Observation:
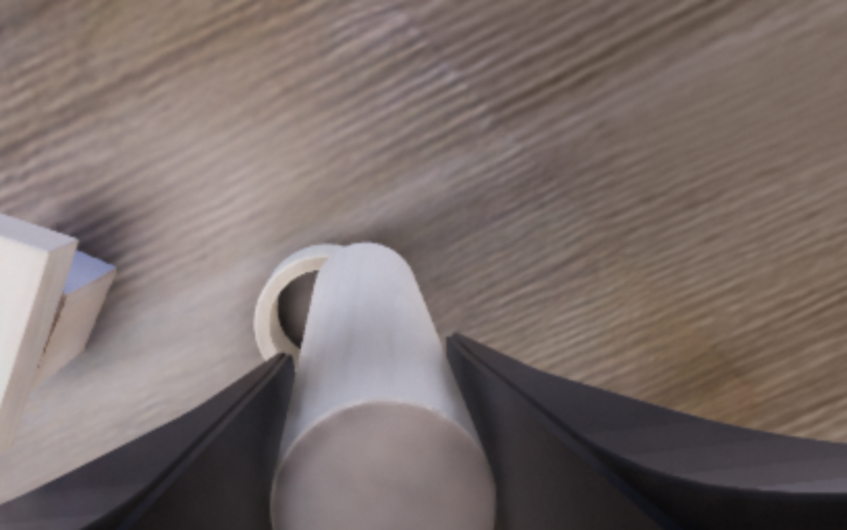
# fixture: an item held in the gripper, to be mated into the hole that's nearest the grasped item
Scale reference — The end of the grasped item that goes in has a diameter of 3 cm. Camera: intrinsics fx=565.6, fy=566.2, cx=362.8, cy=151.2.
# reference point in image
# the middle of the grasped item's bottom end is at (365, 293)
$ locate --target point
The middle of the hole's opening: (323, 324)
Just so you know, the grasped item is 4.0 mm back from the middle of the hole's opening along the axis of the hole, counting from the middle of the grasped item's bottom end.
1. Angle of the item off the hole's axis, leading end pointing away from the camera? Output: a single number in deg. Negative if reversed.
0
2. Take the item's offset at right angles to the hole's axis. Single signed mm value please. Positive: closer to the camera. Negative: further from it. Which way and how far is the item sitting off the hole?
12.1
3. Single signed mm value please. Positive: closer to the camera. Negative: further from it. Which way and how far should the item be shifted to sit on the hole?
-12.1
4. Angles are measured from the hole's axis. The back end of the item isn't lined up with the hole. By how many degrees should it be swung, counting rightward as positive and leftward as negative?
-2°
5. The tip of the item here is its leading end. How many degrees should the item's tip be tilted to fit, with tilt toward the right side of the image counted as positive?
2°
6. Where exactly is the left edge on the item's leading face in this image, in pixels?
(314, 287)
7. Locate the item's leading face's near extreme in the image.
(371, 242)
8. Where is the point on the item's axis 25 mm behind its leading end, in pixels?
(367, 325)
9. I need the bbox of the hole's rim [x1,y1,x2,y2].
[268, 269, 379, 378]
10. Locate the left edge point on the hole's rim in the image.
(267, 317)
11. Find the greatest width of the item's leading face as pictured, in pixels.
103 px
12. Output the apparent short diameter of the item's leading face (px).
100 px
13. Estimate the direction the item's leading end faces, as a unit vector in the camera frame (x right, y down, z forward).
[-0.02, -0.06, 1.00]
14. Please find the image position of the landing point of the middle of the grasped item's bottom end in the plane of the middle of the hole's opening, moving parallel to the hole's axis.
(365, 289)
